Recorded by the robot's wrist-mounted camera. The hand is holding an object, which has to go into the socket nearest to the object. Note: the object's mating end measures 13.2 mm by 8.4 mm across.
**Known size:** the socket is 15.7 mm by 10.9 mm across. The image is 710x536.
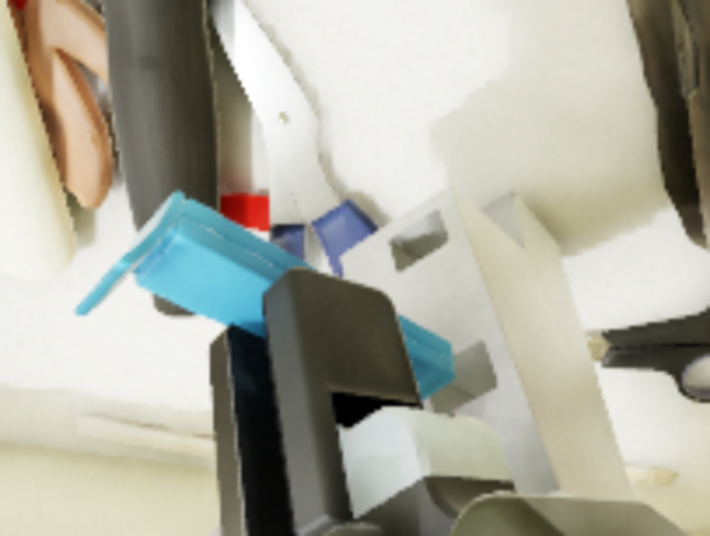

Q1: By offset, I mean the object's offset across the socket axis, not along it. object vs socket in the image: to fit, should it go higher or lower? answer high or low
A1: high
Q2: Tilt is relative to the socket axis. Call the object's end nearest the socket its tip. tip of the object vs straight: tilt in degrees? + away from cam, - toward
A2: -15°
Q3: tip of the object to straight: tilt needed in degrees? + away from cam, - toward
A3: +15°
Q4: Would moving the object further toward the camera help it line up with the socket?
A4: No
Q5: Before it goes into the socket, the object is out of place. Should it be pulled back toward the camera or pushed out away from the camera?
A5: Pushed out
